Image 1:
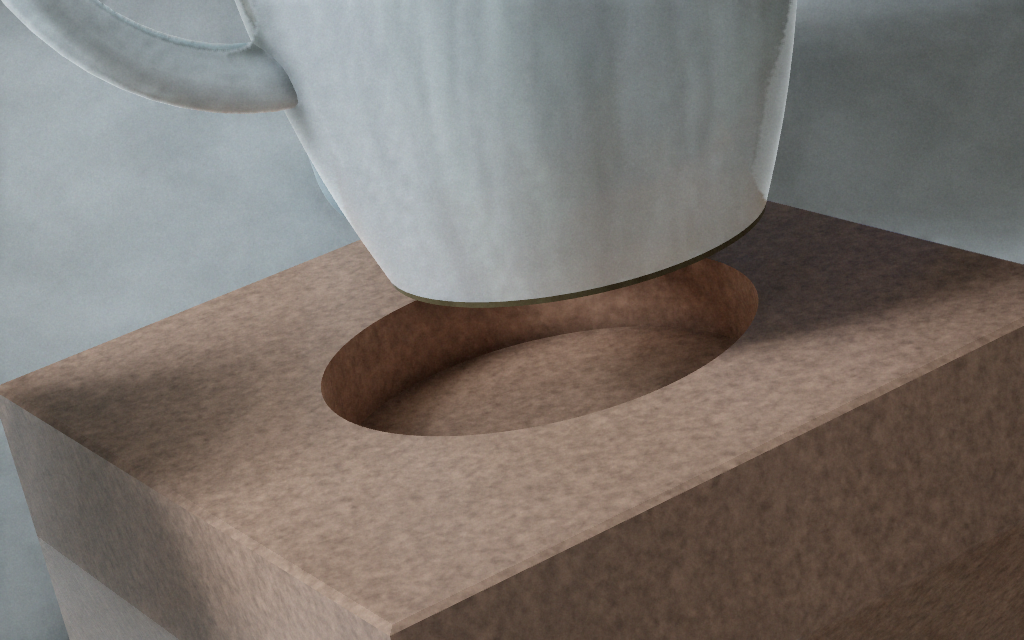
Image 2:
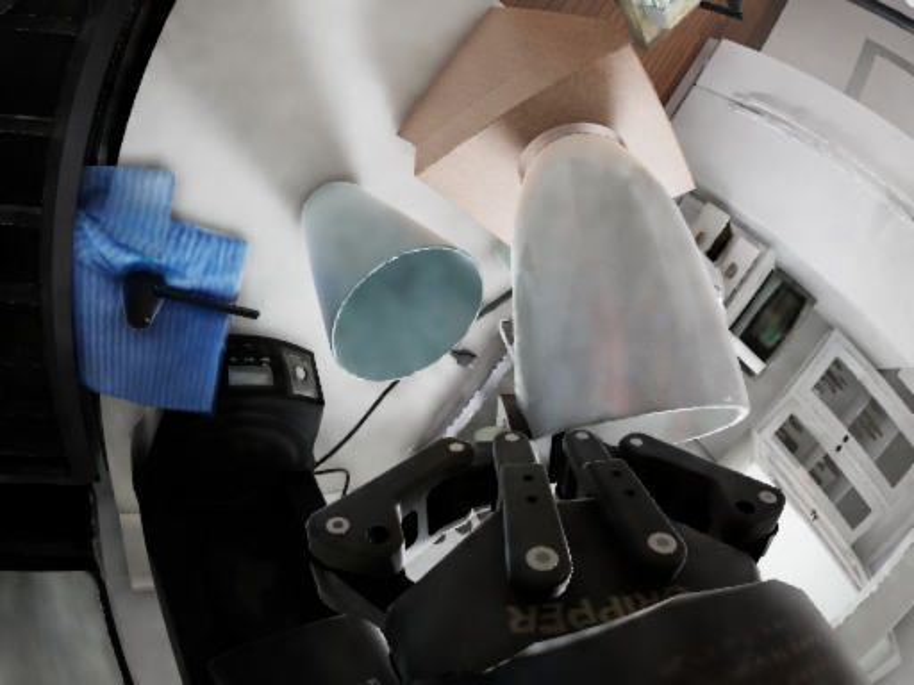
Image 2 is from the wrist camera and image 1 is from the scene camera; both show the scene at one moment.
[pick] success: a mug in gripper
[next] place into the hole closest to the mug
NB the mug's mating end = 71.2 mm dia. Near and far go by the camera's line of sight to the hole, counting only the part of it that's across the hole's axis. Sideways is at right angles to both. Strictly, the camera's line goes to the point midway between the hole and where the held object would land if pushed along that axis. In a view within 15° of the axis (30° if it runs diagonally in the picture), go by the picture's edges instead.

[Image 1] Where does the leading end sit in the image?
(577, 236)
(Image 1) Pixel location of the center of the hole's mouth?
(538, 337)
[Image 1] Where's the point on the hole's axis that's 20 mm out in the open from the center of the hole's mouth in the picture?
(512, 222)
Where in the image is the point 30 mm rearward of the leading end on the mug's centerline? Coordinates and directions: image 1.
(538, 56)
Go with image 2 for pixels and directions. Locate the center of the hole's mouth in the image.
(574, 169)
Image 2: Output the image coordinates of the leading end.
(579, 174)
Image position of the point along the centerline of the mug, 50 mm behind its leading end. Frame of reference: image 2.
(598, 241)
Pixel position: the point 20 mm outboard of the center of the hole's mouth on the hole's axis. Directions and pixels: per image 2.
(582, 191)
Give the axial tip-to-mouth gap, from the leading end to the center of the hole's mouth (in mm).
15 mm
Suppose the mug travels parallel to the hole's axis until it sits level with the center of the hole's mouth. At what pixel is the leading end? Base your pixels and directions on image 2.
(573, 157)
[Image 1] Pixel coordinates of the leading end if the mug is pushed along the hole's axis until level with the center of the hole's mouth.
(595, 322)
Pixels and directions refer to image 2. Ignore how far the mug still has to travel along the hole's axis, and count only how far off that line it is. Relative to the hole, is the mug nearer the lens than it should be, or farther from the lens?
Nearer
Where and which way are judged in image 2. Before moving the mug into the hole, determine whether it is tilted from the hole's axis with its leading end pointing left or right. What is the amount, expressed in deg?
Right, 1 degree
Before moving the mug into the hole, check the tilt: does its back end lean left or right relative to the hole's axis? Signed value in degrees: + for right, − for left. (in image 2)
-1
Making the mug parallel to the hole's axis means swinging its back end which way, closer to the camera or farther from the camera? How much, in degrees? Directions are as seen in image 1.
Closer, 1 degree
